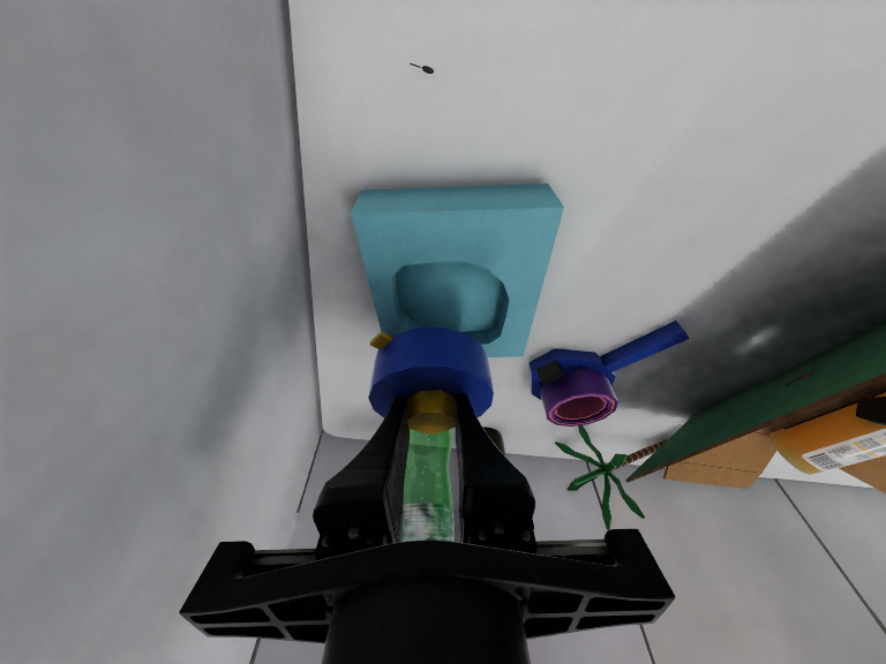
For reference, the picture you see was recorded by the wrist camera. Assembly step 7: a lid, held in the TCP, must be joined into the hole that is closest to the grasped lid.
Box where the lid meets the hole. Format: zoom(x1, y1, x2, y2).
zoom(310, 230, 580, 500)
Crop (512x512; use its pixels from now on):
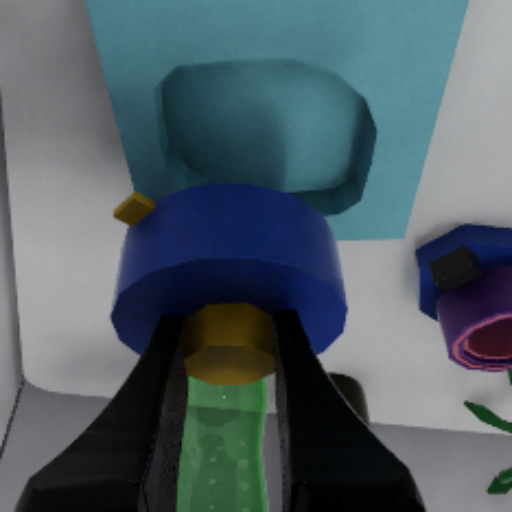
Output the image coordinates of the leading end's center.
[230, 255]
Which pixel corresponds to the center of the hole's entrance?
[267, 150]
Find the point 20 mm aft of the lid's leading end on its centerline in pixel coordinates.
[230, 307]
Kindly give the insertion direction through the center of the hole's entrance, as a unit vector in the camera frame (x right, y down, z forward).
[-0.01, -0.73, 0.69]
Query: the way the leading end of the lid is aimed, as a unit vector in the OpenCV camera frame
[-0.02, -0.74, 0.67]
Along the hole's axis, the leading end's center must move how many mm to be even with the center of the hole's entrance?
26.2 mm
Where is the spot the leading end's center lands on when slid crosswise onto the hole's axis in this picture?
[270, 208]
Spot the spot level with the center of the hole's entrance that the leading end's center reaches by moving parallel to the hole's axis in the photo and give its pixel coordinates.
[231, 197]
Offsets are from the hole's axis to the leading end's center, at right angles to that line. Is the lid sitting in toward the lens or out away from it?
out
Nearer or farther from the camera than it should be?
farther
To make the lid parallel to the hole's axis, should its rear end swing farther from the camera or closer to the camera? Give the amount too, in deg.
0.9° closer
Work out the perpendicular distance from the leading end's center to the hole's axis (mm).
26.9
